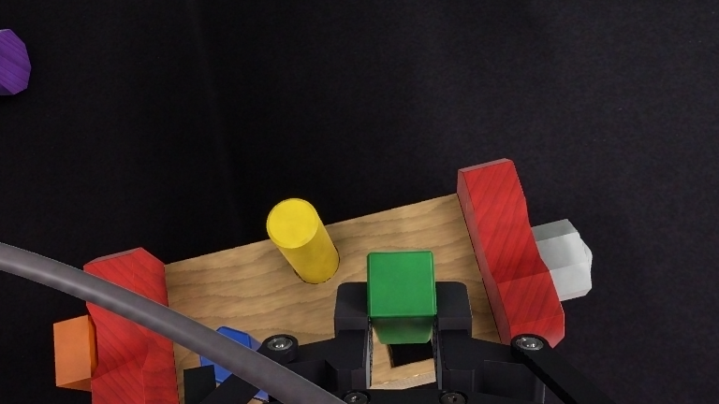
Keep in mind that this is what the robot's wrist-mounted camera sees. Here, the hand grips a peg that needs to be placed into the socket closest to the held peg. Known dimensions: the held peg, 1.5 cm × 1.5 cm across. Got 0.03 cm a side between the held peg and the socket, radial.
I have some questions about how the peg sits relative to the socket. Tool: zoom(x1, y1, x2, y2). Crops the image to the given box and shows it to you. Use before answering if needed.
zoom(290, 210, 470, 390)
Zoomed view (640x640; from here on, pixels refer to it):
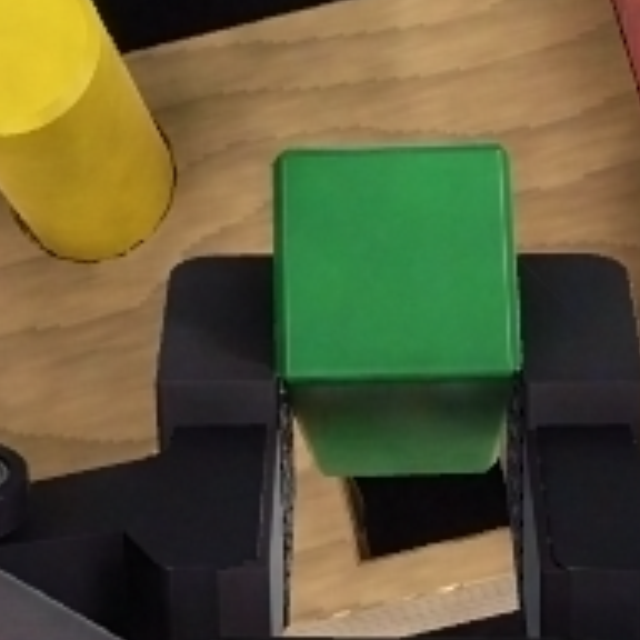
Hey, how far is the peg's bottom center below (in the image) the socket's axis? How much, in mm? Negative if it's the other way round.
-2
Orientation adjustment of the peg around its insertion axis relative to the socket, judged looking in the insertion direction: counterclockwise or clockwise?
counterclockwise
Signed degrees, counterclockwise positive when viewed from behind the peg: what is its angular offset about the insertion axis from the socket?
-12
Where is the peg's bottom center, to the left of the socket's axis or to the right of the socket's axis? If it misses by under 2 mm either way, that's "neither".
neither
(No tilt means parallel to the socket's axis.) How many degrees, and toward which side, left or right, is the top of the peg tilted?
3 degrees, right
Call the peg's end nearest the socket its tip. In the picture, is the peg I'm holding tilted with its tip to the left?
Yes
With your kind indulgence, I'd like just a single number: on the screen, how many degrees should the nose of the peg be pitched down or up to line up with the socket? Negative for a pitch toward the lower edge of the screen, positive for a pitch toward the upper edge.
-3°
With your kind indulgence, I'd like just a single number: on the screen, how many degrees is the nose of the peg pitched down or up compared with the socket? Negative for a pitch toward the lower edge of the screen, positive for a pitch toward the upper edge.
+3°
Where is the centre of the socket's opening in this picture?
(422, 458)
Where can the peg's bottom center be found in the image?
(402, 384)
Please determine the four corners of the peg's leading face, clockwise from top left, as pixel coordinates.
(309, 297), (488, 291), (497, 473), (314, 478)
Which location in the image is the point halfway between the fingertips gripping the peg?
(400, 378)
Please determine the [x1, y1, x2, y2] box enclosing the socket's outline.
[321, 358, 525, 562]
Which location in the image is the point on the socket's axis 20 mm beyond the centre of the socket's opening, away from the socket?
(410, 419)
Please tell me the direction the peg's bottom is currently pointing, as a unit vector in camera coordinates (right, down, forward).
[0.07, 0.31, 0.95]
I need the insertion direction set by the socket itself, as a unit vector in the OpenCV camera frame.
[0.11, 0.35, 0.93]
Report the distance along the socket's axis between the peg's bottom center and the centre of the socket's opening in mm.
Can't tell exactly when looking along the axis: probably 8 to 32 mm. A look from the side would help.
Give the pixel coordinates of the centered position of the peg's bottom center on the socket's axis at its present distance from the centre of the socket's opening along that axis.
(407, 408)
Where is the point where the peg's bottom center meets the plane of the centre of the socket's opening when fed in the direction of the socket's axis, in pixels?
(417, 437)
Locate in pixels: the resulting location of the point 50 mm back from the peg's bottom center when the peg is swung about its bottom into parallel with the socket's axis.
(359, 231)
